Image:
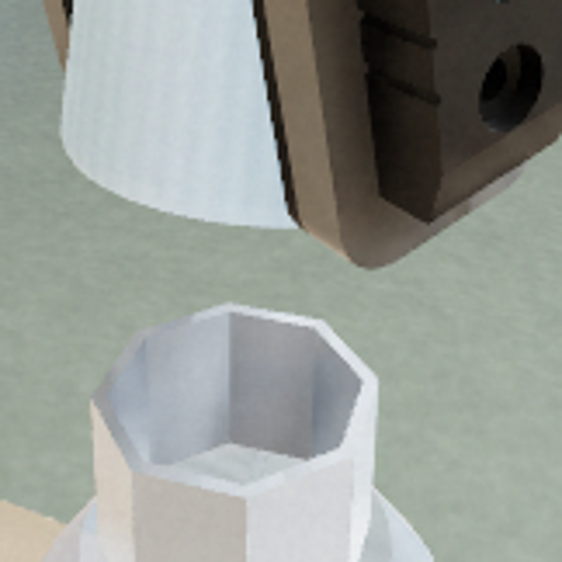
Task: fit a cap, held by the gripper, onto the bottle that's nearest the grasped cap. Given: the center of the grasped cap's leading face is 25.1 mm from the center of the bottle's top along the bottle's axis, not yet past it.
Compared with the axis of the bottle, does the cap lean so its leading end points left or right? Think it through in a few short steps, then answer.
Leading end at [245, 150]
10 mm back along its center line: [257, 48]
If it were straight, that would be at [245, 51]
The difference has a component of 11.2 px right
At about 11.03 px/mm, that's 11.2 / 11.03 = 1.0 mm
Its upper end leans asin(1.0 / 10) = 6° that way, so its leading end points left
=> left
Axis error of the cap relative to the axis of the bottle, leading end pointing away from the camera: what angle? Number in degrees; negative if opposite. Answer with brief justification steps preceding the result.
Leading end at [245, 150]
10 mm back along its center line: [257, 48]
If it were straight, that would be at [245, 51]
The difference has a component of 4.3 px away from the camera
At about 4.07 px/mm, that's 4.3 / 4.07 = 1.1 mm
Its upper end leans asin(1.1 / 10) = 6° that way, so its leading end points toward the camera
=> -6
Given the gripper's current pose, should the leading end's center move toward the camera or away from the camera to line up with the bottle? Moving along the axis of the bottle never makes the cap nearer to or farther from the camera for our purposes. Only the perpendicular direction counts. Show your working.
Leading end at [245, 150], bottle at [237, 388]
Gap along the axis ≈ 25.1 mm
Pushed straight on, it lands at [243, 370]
Its miss has a component of 17.6 px away from the camera
Scale that way ≈ 6.56 px/mm
Offset = 17.6 / 6.56 = 2.7 mm
=> toward
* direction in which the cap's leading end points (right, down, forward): [-0.12, 0.96, 0.25]
